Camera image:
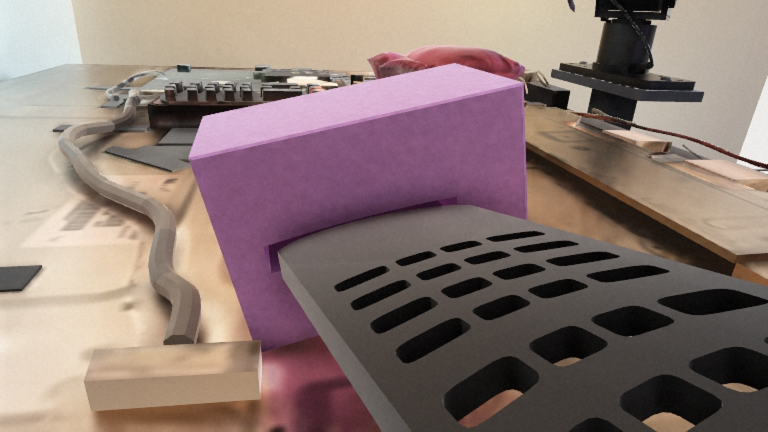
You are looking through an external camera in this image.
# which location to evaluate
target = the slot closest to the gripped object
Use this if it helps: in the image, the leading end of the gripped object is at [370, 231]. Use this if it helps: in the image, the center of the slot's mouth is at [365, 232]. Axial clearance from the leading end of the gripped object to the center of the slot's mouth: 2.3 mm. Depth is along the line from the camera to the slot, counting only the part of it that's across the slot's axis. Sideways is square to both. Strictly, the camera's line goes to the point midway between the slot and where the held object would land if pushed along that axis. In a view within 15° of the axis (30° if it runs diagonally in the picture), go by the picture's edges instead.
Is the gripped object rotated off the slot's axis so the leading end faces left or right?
left
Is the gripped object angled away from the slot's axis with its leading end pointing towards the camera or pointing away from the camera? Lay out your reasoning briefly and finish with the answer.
Leading end at [370, 231]
50 mm back along its center line: [484, 294]
If it were straight, that would be at [444, 362]
The difference has a component of 32.3 px towards the camera
At about 4.8 px/mm, that's 32.3 / 4.8 = 6.7 mm
Its back end leans asin(6.7 / 50) = 8° that way, so its leading end points away from the camera
Answer: away
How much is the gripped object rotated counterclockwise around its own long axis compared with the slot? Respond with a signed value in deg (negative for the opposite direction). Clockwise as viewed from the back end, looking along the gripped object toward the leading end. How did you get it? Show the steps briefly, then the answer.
Across its leading end, its midline runs from [368, 217] to [372, 244]
Matched to the slot, that would run from [367, 218] to [374, 244]
So it's rolled about 5° clockwise
Answer: -5
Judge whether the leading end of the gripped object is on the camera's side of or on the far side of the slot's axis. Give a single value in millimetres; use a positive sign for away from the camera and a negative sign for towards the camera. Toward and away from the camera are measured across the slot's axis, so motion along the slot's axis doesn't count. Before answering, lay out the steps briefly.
Leading end at [370, 231], slot at [365, 232]
Gap along the axis ≈ 2.3 mm
Pushed straight in, it lands at [368, 227]
Its miss has a component of 2.7 px towards the camera
Scale that way ≈ 3.46 px/mm
Offset = 2.7 / 3.46 = 0.8 mm
Answer: -0.8
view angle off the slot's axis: 28°
